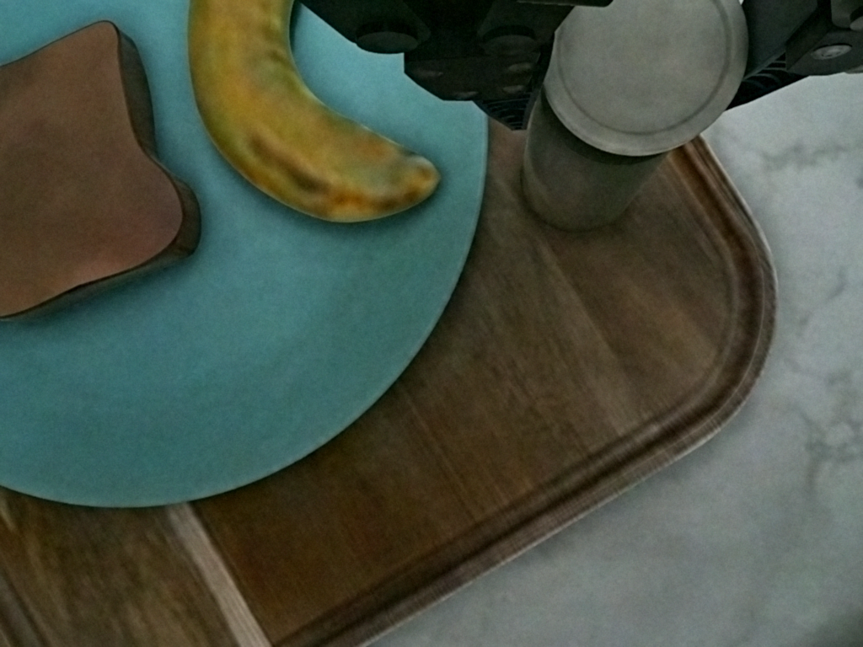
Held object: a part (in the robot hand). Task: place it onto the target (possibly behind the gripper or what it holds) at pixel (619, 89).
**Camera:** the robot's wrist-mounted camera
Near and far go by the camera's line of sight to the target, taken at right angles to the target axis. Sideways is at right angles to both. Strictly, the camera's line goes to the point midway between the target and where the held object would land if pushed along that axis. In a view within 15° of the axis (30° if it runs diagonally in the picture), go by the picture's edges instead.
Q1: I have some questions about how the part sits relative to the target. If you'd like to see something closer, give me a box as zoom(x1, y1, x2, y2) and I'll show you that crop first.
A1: zoom(390, 0, 730, 340)
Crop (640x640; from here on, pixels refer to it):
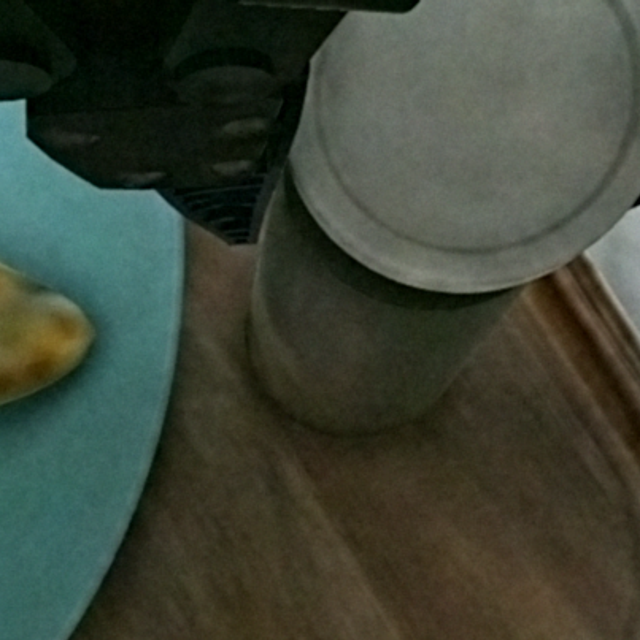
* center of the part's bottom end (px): (467, 106)
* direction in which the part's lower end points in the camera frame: [0.07, -0.02, 1.00]
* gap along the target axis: 26.0 mm
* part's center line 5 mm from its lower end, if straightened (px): (477, 87)
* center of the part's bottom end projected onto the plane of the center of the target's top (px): (424, 187)
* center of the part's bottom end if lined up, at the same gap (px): (475, 83)
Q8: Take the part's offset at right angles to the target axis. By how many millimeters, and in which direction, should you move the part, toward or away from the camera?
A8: 2.6 mm away from the camera
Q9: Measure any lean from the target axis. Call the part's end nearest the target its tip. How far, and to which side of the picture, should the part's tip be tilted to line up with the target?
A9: 2° to the right
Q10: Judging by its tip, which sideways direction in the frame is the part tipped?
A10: Left
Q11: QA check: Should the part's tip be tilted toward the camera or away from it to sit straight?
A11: The tip should be tilted 3° toward the camera.
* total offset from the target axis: 2.7 mm
